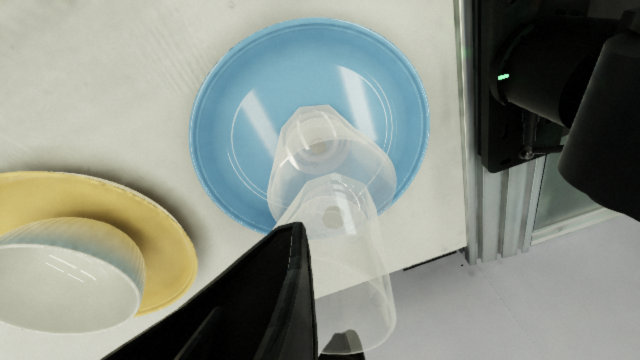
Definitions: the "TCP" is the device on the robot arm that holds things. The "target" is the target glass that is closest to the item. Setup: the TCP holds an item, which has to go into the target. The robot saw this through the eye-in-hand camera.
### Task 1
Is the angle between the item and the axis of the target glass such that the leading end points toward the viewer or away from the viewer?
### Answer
away
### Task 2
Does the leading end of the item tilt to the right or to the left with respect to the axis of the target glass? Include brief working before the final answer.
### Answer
Leading end at (336, 205)
50 mm back along its center line: (321, 272)
If it were straight, that would be at (358, 276)
The difference has a component of 34.4 px to the left
At about 2.23 px/mm, that's 34.4 / 2.23 = 15.4 mm
Its back end leans asin(15.4 / 50) = 18° that way, so its leading end points to the right
Final answer: right
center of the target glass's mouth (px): (333, 196)
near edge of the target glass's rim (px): (316, 142)
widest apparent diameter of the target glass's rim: 125 px
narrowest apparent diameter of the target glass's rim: 97 px
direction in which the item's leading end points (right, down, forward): [0.19, -0.52, 0.84]
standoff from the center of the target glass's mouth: 8.0 mm
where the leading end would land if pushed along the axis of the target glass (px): (333, 197)
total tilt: 20°
